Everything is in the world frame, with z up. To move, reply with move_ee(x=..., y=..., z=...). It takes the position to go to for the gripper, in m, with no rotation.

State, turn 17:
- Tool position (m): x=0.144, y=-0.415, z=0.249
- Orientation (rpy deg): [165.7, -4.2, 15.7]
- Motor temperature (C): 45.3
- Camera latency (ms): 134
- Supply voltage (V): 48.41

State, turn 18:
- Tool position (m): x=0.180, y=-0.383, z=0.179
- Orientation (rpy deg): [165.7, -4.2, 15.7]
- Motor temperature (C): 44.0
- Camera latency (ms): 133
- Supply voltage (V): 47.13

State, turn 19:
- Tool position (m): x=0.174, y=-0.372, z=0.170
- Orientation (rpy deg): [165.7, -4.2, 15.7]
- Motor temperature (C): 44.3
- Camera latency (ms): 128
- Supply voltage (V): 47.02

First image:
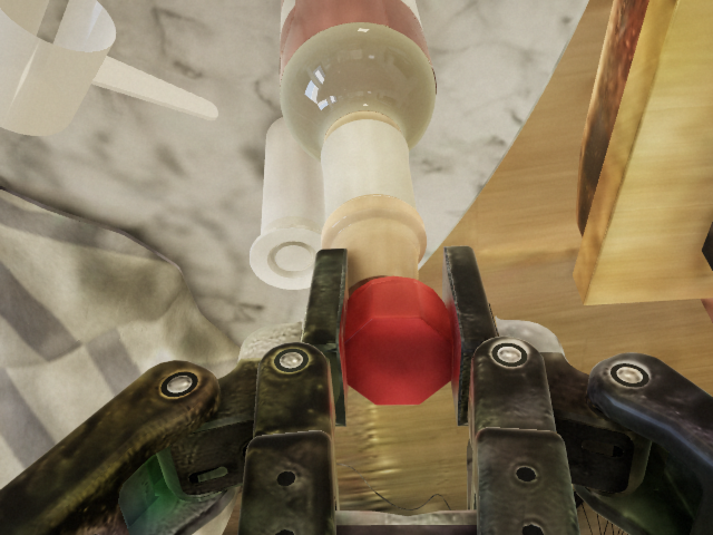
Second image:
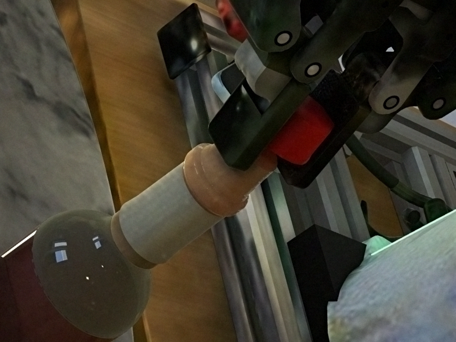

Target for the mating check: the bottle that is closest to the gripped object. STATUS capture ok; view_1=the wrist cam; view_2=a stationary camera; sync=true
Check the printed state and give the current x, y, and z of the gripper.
x=0.174, y=-0.372, z=0.170
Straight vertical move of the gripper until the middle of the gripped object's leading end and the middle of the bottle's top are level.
move_ee(x=0.174, y=-0.372, z=0.164)
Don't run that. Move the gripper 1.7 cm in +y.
move_ee(x=0.174, y=-0.355, z=0.170)
